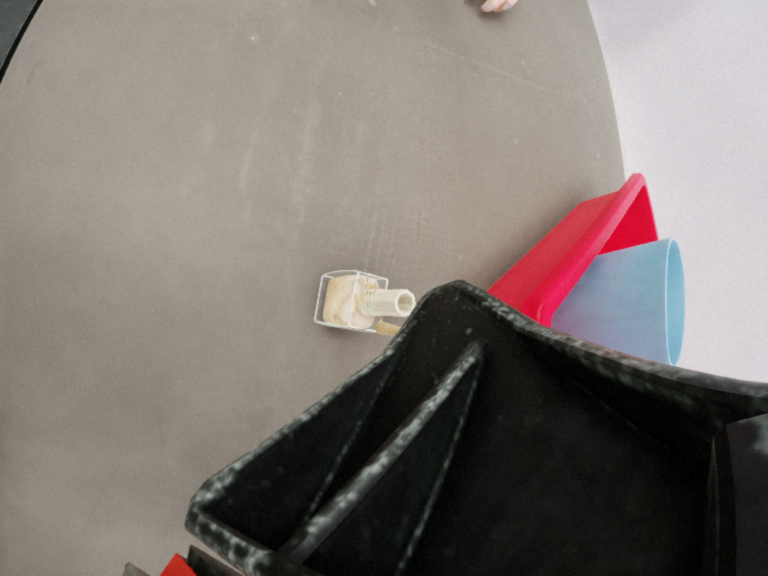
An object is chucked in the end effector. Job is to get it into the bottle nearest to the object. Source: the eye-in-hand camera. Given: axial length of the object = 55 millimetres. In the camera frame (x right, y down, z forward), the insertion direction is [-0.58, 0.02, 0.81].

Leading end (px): (375,326)
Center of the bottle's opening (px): (405,303)
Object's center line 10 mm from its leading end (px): (390,329)
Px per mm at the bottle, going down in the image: 2.5
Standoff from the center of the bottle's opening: 9.2 mm
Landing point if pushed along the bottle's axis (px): (362,324)
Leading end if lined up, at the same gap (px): (420,303)
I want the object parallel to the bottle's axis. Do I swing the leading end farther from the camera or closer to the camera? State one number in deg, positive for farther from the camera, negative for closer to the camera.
-5
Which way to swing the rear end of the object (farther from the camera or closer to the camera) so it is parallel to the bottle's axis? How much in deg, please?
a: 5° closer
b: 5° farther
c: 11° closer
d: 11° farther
b
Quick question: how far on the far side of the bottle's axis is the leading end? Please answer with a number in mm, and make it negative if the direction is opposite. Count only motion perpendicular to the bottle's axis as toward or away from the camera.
-20.1
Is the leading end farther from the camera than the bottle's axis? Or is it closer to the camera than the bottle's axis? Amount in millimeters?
Closer, 20.1 mm
